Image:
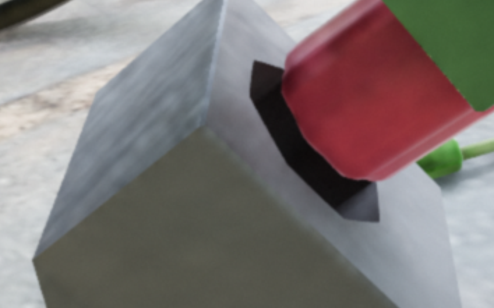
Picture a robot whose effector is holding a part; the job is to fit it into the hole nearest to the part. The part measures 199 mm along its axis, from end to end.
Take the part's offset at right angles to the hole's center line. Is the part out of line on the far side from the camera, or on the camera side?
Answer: On the far side from the camera, 2 mm.
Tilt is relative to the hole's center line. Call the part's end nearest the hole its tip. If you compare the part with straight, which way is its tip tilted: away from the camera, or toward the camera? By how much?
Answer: Away from the camera, 3 degrees
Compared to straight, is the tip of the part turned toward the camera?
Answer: No
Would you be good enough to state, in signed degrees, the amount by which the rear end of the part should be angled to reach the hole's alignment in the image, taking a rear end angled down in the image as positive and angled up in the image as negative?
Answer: -2°
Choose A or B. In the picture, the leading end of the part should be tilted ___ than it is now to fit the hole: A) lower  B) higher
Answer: A
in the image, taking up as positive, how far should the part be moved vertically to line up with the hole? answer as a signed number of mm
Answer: -1 mm
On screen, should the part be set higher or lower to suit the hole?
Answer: lower
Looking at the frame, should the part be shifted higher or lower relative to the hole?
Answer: Lower
